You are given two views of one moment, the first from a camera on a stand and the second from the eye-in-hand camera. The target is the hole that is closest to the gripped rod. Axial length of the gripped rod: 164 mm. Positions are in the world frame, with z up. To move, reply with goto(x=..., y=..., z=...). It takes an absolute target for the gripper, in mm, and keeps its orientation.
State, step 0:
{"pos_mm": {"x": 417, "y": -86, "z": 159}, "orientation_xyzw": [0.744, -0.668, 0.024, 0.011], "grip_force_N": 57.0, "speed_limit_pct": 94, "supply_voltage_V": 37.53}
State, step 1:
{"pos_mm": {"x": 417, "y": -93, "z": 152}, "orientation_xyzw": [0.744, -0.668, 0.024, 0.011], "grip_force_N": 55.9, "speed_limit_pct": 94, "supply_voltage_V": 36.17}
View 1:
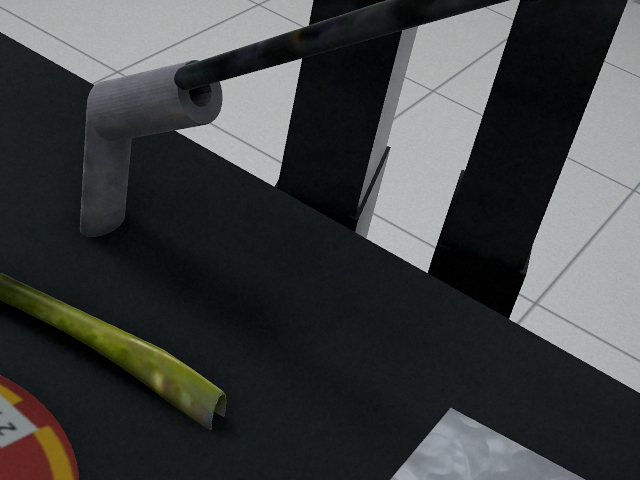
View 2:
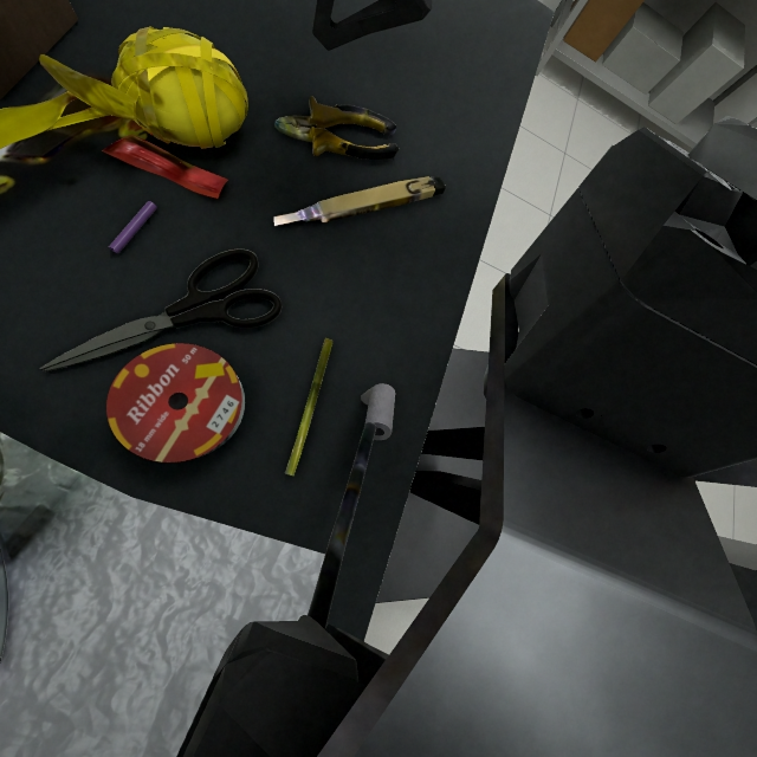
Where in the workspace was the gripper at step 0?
{"x": 417, "y": -86, "z": 159}
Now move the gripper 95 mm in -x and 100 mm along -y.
goto(x=322, y=-193, z=152)
